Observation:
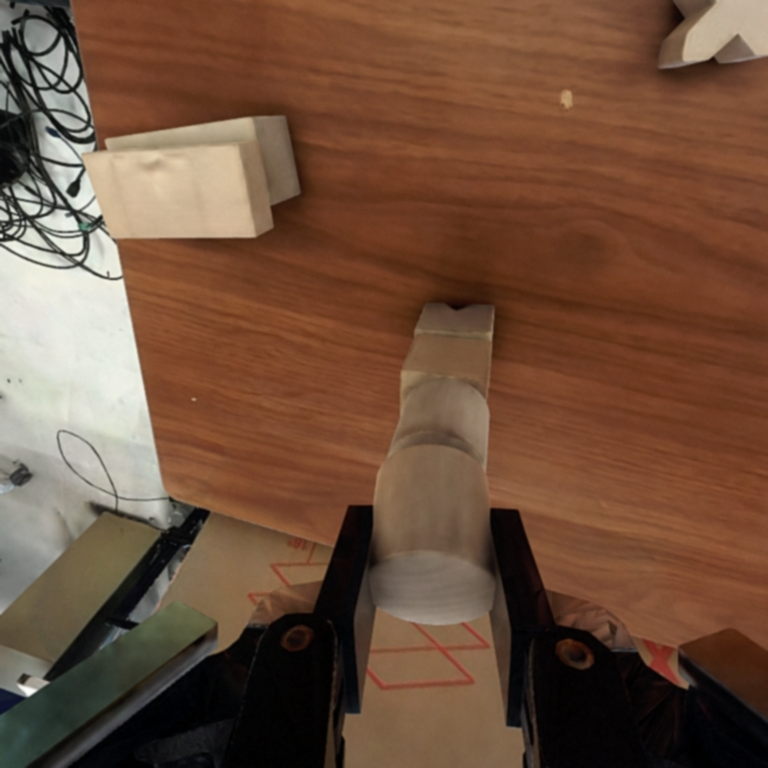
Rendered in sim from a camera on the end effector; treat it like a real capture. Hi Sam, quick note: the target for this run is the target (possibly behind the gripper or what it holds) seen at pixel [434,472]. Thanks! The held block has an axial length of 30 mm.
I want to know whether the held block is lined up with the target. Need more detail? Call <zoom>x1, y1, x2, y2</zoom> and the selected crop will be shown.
<zoom>240, 320, 520, 600</zoom>
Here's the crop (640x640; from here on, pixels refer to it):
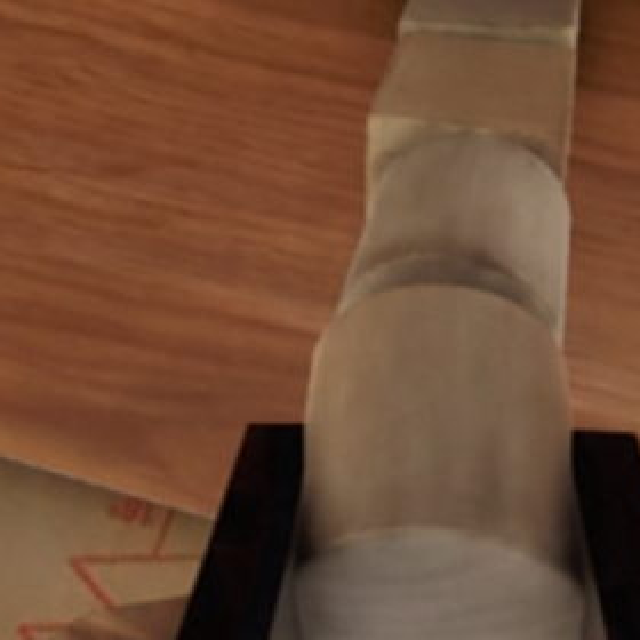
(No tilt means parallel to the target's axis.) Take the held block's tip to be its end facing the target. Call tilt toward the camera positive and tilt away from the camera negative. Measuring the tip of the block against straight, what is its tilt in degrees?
+5°
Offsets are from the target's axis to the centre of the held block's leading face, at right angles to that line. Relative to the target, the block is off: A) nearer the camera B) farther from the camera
A
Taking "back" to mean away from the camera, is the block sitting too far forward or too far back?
too far forward
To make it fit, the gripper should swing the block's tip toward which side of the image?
Right
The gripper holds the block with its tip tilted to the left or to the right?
The tip is tilted to the left.
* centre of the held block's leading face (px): (437, 372)
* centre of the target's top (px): (443, 349)
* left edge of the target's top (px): (332, 323)
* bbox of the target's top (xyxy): [332, 258, 560, 431]
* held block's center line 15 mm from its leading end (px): (437, 485)
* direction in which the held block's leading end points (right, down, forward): [0.09, -0.60, 0.80]
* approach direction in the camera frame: [0.23, -0.51, 0.83]
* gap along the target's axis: 10.1 mm
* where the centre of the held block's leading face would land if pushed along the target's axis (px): (450, 315)
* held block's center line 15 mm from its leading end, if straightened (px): (416, 473)
